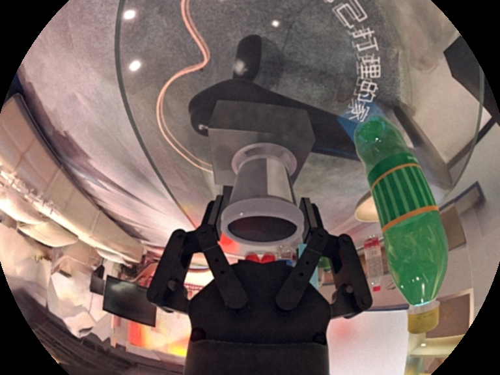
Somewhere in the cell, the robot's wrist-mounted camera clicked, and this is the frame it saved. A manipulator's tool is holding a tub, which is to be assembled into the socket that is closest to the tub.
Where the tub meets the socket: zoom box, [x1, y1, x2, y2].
[200, 120, 330, 250]
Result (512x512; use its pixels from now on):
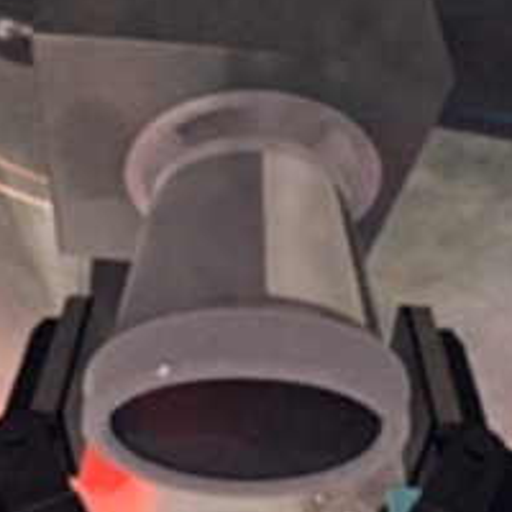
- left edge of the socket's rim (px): (143, 184)
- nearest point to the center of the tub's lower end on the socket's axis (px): (253, 204)
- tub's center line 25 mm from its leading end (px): (248, 279)
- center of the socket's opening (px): (253, 184)

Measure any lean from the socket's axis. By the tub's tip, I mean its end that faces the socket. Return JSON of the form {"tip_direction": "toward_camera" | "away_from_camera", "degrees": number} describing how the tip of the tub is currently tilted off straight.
{"tip_direction": "away_from_camera", "degrees": 6}

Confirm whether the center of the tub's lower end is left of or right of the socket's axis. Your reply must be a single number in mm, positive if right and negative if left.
-0.9

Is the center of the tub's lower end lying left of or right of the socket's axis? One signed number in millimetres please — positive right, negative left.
-0.9
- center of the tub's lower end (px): (249, 204)
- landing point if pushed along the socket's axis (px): (249, 183)
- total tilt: 6°
